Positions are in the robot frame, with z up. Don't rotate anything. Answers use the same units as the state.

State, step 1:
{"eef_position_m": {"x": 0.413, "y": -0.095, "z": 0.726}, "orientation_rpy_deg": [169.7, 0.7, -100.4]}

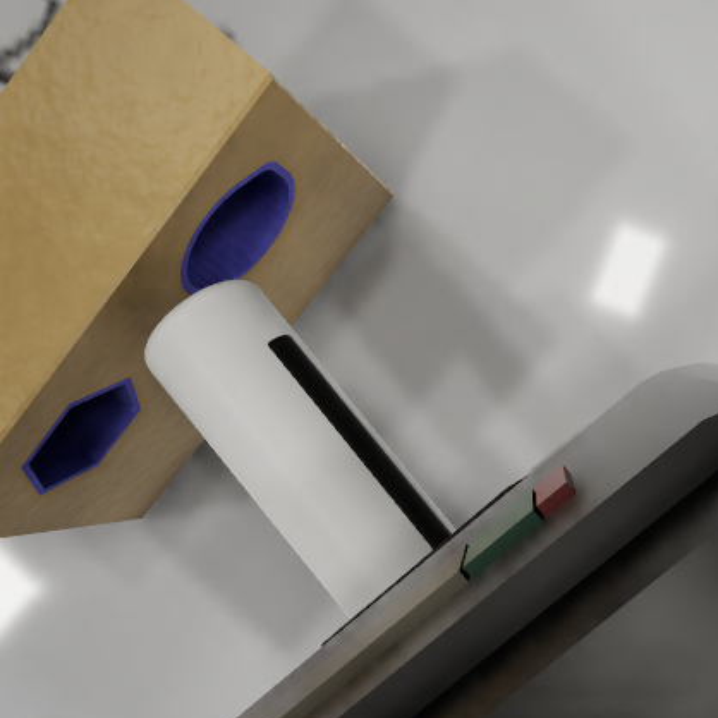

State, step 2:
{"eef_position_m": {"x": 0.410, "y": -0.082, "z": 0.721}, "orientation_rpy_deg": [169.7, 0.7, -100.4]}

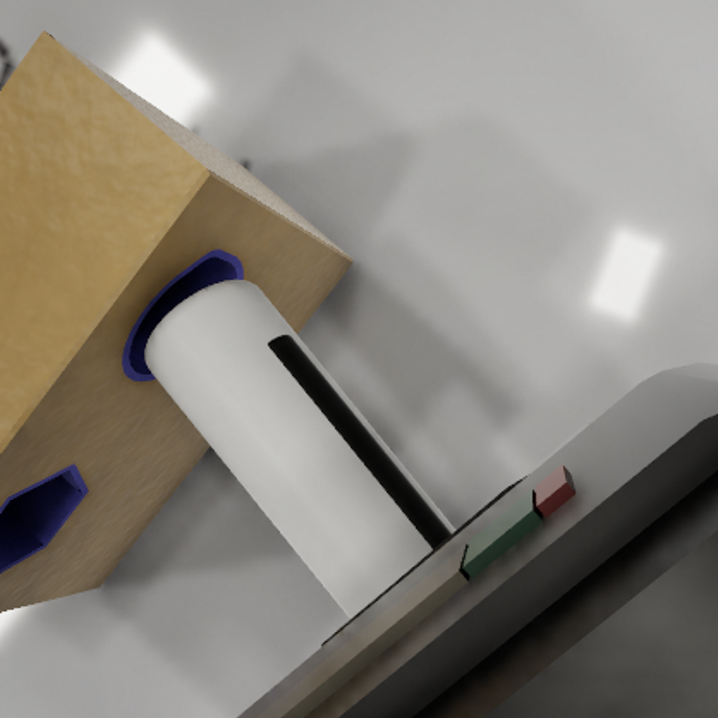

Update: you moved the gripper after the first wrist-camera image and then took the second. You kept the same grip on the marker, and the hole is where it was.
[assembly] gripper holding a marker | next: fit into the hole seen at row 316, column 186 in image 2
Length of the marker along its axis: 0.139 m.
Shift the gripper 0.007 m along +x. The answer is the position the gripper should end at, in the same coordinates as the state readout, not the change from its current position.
{"x": 0.417, "y": -0.082, "z": 0.721}
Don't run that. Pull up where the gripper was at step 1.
{"x": 0.413, "y": -0.095, "z": 0.726}
